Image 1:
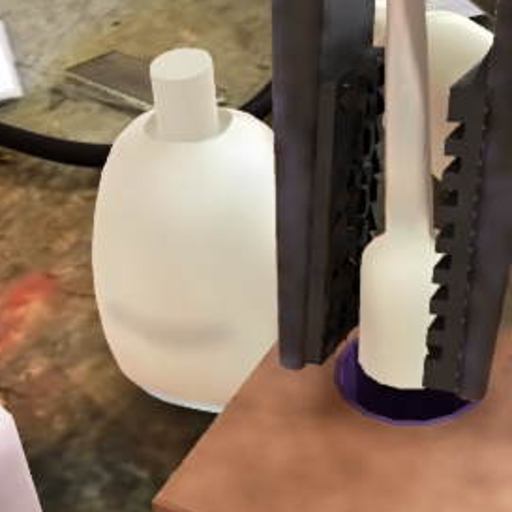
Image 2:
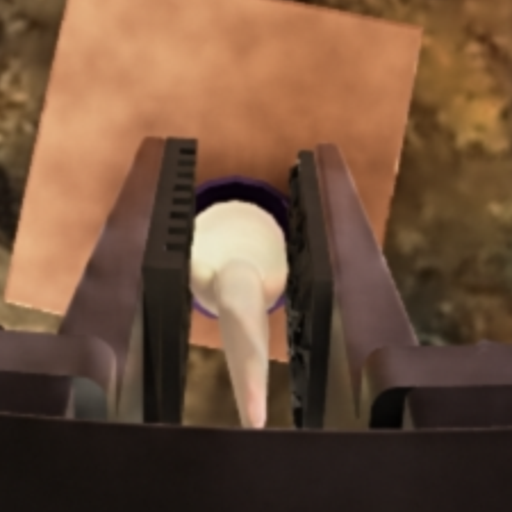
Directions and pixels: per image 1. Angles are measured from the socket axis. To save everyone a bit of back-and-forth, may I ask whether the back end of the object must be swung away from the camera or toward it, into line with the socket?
Toward
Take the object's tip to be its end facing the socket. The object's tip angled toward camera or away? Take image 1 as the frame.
toward
